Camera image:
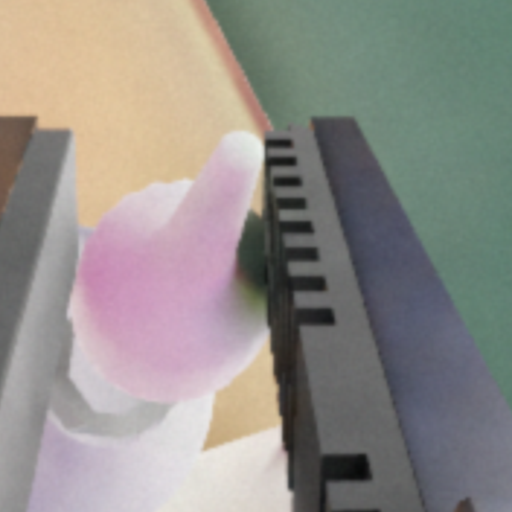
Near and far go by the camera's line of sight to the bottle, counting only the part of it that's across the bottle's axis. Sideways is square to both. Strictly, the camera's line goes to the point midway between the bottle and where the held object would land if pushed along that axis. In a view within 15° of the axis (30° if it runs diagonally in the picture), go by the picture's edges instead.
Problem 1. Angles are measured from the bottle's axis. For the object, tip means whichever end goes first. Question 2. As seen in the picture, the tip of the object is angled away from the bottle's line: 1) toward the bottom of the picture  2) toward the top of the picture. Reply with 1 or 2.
1

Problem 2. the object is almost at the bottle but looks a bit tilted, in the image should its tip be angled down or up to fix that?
its tip should be angled up.

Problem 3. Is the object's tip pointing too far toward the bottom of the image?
Yes

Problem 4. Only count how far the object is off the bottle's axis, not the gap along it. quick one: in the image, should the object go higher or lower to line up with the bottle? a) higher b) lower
b

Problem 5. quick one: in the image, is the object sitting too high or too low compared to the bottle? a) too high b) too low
a

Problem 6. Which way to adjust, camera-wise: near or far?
Near.

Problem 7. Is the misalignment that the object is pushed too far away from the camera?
Yes

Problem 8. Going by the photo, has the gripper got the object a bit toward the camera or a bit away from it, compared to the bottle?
A bit away from the camera, 3.7 mm.

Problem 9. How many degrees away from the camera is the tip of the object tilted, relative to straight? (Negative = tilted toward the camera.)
8°

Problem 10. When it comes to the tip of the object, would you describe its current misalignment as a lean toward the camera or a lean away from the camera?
Away

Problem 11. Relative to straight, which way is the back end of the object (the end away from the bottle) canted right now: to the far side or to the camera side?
Camera side
